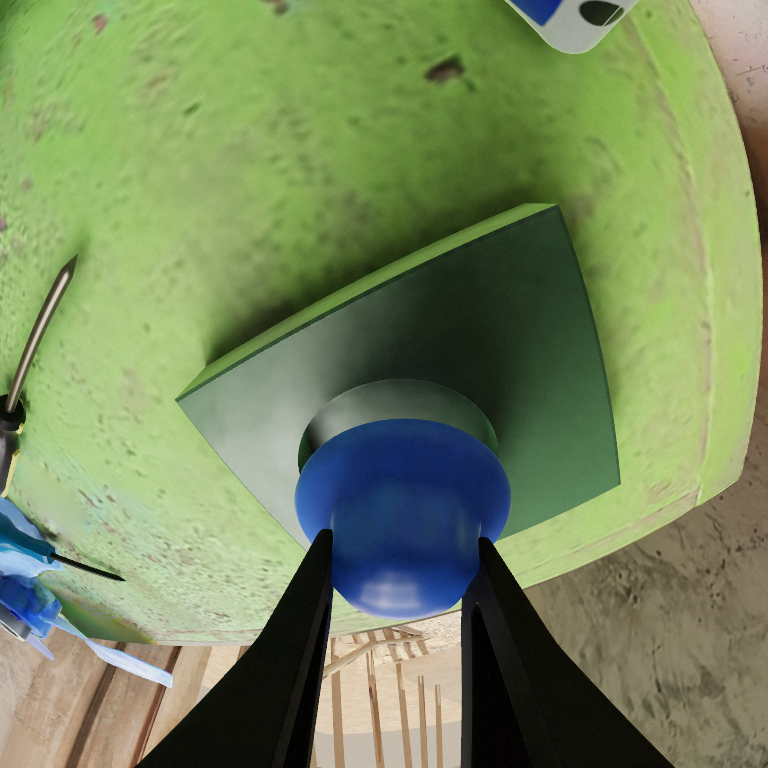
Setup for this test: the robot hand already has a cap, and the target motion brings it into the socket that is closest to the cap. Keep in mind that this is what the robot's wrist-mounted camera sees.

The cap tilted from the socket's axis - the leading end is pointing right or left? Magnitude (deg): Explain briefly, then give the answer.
Leading end at (403, 509)
20 mm back along its center line: (403, 571)
If it were straight, that would be at (407, 571)
The difference has a component of 3.8 px left
At about 4.52 px/mm, that's 3.8 / 4.52 = 0.8 mm
Its back end leans asin(0.8 / 20) = 2° that way, so its leading end points right
So: Right, 2°
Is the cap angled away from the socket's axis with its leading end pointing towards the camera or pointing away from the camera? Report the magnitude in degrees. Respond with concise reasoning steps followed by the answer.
If it were straight, the cap would be seen about 46° from end-on
It's seen about 46° from end-on
Its back end leans 46 - 46 = 0°
So: 0°
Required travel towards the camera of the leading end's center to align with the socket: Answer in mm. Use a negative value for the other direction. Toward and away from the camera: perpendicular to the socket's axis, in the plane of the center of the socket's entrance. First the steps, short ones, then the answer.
Leading end at (403, 509), socket at (399, 470)
Gap along the axis ≈ 16.3 mm
Pushed straight in, it lands at (400, 469)
Its miss has a component of 0.4 px towards the camera
Scale that way ≈ 2.59 px/mm
Offset = 0.4 / 2.59 = 0.2 mm
So: -0.2
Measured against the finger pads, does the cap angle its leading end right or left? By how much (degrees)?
Right, 1°
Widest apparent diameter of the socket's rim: 201 px
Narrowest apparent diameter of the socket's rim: 156 px
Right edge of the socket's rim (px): (498, 461)
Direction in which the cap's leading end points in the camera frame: [0.04, -0.45, 0.89]
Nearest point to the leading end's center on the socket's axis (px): (401, 509)
